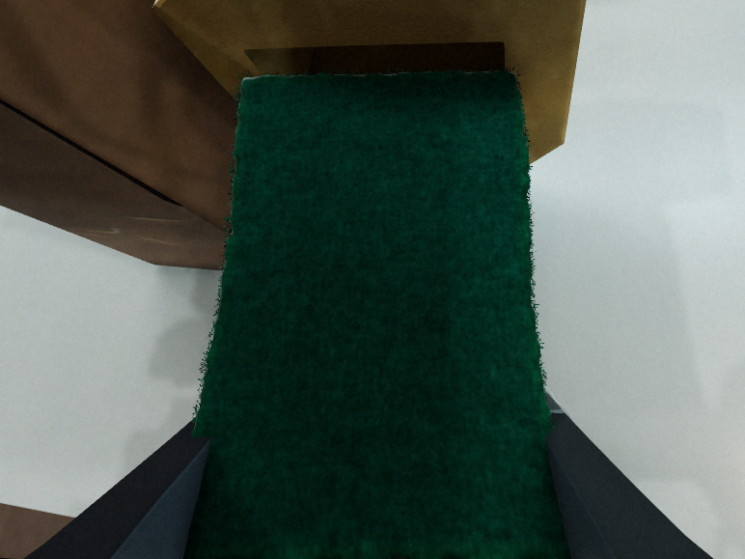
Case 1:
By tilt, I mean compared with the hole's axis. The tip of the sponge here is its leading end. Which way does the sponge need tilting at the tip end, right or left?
Right
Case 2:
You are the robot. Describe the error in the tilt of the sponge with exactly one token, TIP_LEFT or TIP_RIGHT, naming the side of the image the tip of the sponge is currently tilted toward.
TIP_LEFT
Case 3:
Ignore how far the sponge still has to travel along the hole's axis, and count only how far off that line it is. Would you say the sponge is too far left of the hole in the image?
No
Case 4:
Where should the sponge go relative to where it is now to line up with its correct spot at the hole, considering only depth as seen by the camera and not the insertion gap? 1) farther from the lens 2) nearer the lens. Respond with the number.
1
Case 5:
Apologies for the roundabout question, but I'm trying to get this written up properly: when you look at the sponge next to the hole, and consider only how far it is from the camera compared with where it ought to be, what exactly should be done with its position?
Move it farther from the camera
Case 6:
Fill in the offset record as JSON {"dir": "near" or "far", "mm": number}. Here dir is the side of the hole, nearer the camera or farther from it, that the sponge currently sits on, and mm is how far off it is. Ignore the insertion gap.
{"dir": "near", "mm": 3.7}
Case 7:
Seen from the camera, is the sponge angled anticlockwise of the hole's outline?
No
